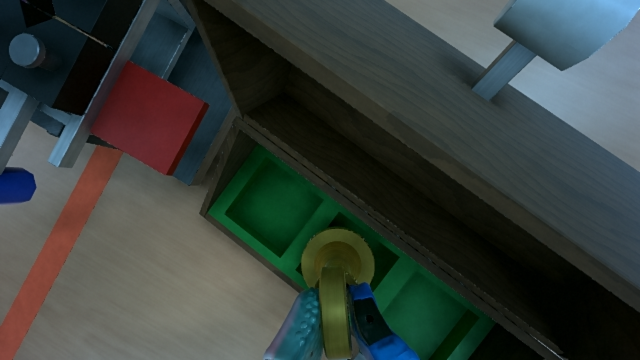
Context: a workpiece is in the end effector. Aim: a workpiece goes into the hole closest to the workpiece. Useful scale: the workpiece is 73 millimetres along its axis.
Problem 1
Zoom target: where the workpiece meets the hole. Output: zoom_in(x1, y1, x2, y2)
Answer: zoom_in(230, 140, 440, 350)
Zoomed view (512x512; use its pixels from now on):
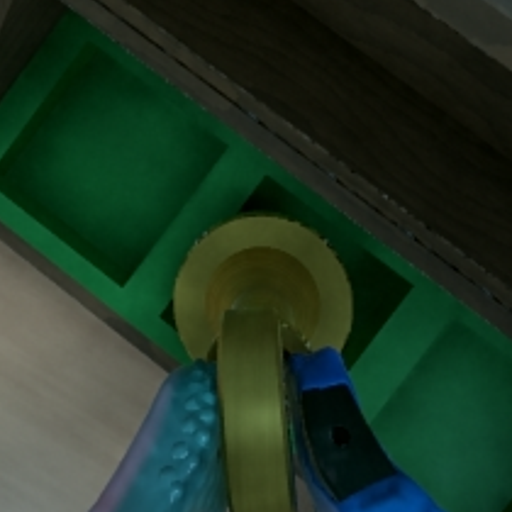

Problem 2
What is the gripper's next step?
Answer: Shift the workpiece 5.1 mm right and 2.1 mm away from the camera. Then guide it straight in.

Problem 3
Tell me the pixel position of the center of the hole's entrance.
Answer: (284, 301)

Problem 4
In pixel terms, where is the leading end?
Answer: (262, 297)

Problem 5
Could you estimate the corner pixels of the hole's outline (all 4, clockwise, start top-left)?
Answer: (265, 172), (415, 285), (303, 431), (157, 317)

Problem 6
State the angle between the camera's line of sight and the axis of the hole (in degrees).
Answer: 17

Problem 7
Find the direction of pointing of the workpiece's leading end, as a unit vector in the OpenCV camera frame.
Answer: [0.08, 0.04, 1.00]

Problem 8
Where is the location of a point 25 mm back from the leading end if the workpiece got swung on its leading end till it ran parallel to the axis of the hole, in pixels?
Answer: (261, 335)

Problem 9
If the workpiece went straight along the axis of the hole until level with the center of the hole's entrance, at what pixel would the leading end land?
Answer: (262, 292)
